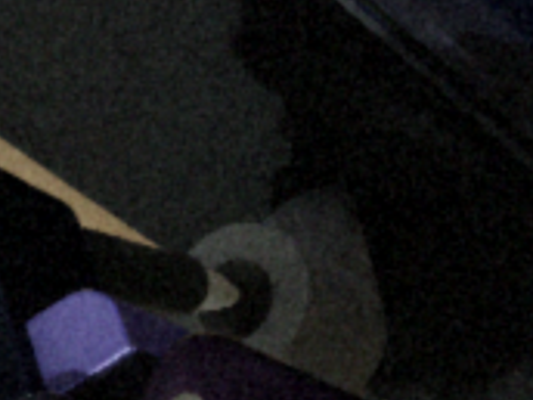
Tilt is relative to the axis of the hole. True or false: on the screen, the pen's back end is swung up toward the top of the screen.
False
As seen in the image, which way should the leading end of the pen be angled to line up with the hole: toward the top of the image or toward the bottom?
bottom
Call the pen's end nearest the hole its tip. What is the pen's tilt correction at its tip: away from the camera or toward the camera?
The tip needs 4° toward the camera.
